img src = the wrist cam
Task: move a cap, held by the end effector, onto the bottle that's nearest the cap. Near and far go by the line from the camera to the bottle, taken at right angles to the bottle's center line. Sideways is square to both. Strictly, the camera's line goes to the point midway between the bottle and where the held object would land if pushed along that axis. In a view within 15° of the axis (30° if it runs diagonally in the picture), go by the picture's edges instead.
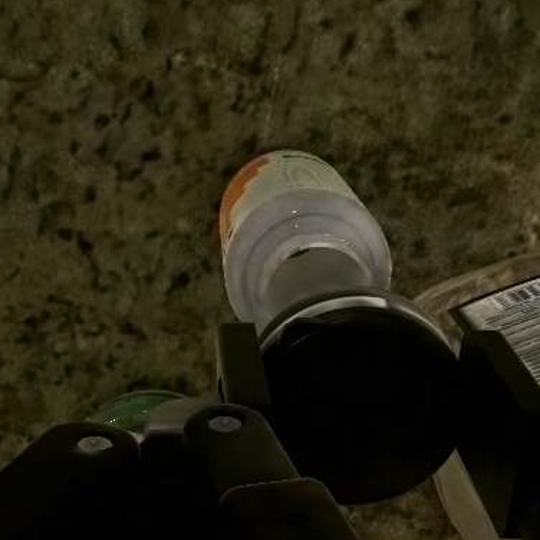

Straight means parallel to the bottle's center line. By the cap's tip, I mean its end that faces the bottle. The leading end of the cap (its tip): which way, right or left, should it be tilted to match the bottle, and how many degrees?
Left, 3°
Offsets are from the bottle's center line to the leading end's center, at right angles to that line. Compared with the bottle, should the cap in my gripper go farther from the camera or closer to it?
It should go farther from the camera.
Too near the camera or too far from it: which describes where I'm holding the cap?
Too near the camera.
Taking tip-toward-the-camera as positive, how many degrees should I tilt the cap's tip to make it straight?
-4 degrees
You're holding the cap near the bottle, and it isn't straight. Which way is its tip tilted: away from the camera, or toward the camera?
toward
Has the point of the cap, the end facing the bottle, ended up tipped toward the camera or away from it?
Toward the camera
